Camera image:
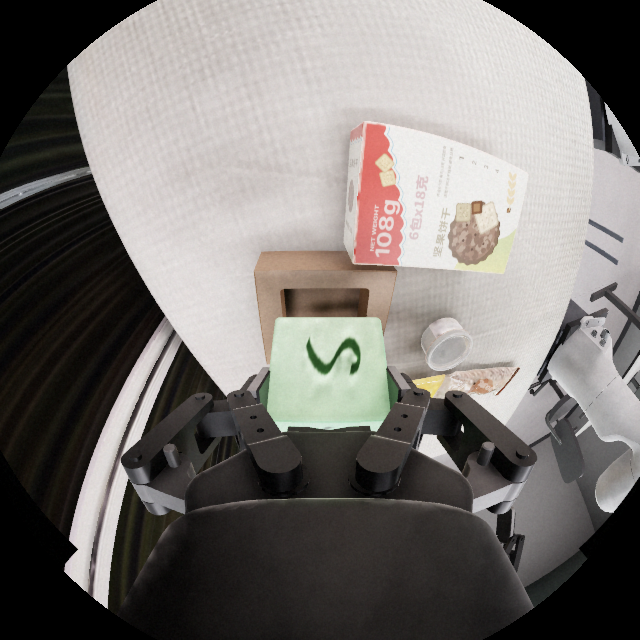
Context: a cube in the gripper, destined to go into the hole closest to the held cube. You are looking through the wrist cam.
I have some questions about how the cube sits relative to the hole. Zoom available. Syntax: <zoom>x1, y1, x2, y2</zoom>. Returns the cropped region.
<zoom>220, 260, 450, 490</zoom>
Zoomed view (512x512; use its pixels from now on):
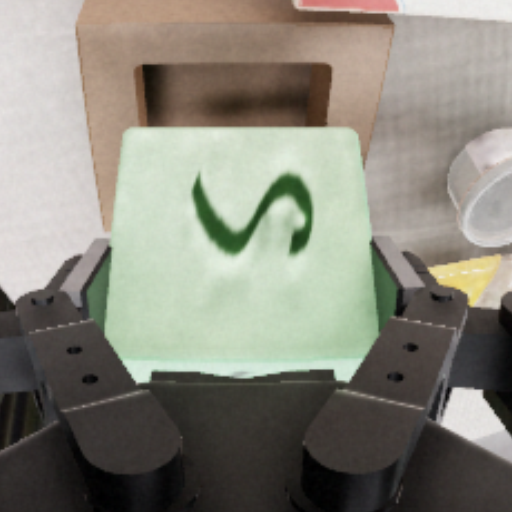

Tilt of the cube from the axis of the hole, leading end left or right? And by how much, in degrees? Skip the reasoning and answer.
Right, 6 degrees

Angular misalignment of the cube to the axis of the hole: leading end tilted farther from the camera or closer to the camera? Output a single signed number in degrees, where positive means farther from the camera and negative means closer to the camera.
-19

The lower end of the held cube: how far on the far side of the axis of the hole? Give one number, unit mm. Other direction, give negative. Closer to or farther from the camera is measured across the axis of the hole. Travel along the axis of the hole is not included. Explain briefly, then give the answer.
Leading end at (241, 180), hole at (233, 141)
Gap along the axis ≈ 26.7 mm
Pushed straight in, it lands at (235, 135)
Its miss has a component of 6.3 px closer to the camera
Scale that way ≈ 2.05 px/mm
Offset = 6.3 / 2.05 = 3.1 mm
So: -3.1

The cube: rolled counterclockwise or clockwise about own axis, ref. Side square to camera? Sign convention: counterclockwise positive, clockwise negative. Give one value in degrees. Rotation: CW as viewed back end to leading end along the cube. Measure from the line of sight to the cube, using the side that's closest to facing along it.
-1

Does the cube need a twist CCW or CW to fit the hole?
It needs a 3° twist CW.

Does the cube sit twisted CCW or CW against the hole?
It sits twisted 3° CCW.

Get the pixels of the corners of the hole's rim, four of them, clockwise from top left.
(134, 64), (337, 63), (313, 204), (145, 208)

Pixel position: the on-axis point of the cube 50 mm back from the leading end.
(242, 321)

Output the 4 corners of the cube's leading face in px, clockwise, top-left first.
(123, 124), (362, 124), (328, 221), (151, 221)

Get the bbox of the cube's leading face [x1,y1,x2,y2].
[123, 124, 362, 221]

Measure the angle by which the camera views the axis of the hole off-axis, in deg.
38 degrees

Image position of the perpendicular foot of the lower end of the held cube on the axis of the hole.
(240, 187)
